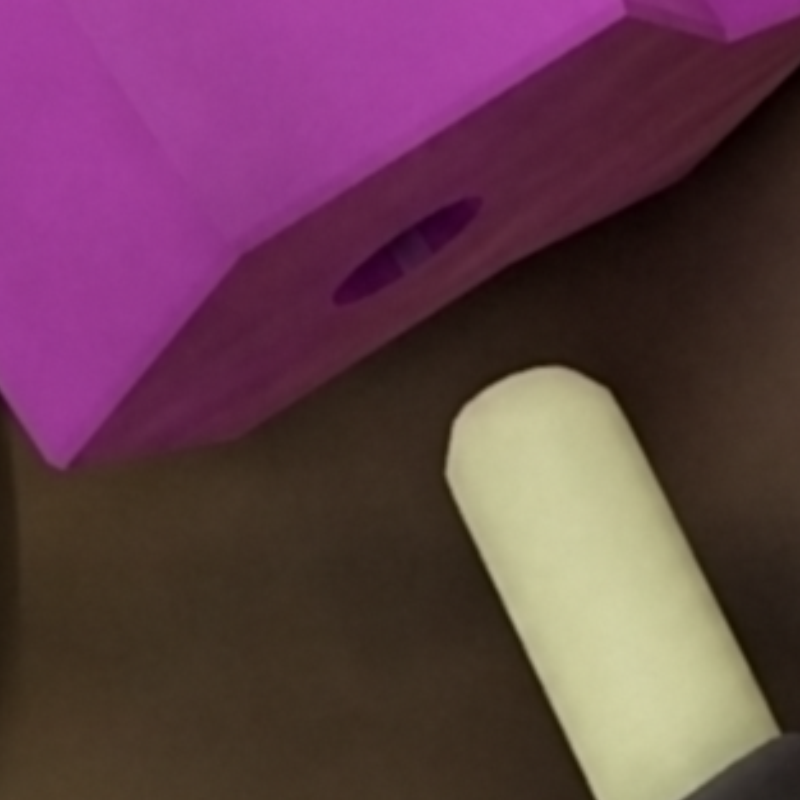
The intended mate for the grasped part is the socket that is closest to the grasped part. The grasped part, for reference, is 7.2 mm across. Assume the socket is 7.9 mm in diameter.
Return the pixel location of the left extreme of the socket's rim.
(331, 305)

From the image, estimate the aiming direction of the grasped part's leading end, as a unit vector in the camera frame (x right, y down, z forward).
[-0.37, -0.83, 0.41]

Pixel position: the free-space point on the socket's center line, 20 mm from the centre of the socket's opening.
(670, 633)

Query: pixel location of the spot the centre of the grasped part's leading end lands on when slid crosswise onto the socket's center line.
(526, 424)

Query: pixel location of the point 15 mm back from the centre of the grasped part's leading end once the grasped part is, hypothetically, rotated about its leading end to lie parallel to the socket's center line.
(729, 713)

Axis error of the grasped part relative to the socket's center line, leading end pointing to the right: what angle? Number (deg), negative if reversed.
8

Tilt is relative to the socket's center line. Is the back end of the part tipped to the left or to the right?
left

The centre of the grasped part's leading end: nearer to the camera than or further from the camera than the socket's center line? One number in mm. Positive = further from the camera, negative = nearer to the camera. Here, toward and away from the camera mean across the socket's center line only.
-9.2

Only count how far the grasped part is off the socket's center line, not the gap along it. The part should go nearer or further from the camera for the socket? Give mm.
Further, 9.2 mm.

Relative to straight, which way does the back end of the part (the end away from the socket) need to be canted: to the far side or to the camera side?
Far side

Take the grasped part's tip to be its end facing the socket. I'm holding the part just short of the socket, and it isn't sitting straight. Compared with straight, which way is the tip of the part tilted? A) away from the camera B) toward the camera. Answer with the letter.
A

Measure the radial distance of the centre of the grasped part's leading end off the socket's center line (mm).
9.2 mm
